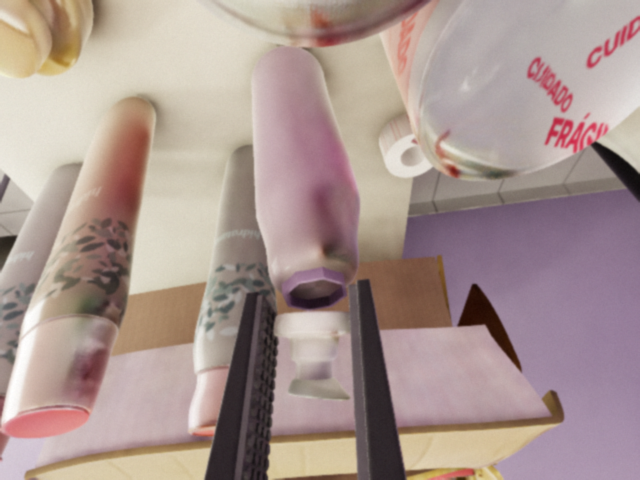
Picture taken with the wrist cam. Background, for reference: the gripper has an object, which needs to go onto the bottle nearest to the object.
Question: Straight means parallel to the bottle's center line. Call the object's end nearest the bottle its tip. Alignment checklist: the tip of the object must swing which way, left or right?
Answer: left
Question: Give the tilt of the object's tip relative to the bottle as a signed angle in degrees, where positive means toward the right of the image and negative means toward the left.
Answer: +5°
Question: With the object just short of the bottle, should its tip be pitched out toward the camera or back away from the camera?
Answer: Back away from the camera
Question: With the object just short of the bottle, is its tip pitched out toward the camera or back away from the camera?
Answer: Out toward the camera
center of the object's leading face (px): [316, 314]
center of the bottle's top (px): [315, 295]
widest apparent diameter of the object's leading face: 81 px
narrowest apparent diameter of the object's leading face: 8 px
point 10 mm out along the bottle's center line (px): [318, 318]
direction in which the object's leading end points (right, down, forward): [-0.03, -0.96, 0.29]
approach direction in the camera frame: [-0.11, -0.79, 0.60]
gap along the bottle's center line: 8.0 mm
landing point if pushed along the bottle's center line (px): [314, 295]
